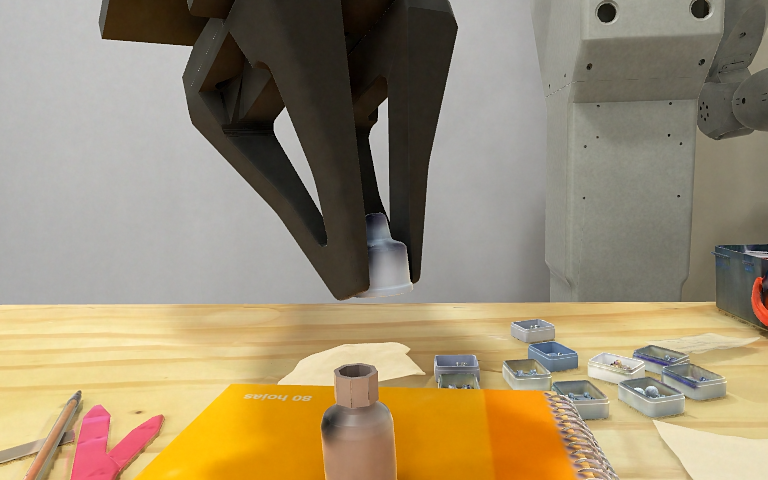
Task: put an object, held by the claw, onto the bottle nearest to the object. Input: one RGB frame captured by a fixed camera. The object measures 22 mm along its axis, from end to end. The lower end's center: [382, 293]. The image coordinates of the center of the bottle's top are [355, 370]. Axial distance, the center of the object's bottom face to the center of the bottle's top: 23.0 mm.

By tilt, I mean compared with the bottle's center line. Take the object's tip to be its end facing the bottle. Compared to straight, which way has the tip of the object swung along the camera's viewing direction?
Toward the camera
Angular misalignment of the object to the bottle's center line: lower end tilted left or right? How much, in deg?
5 deg right
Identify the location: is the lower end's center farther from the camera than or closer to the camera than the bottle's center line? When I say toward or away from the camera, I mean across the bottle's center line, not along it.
closer
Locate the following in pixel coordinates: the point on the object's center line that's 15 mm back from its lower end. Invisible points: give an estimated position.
[376, 239]
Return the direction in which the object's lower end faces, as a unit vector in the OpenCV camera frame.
[0.11, 0.99, 0.03]
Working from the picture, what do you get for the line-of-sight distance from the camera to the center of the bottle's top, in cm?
16.1 cm
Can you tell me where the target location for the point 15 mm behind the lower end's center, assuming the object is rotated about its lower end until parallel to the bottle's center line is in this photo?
[381, 239]
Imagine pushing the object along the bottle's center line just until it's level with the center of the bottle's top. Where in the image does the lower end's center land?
[384, 372]
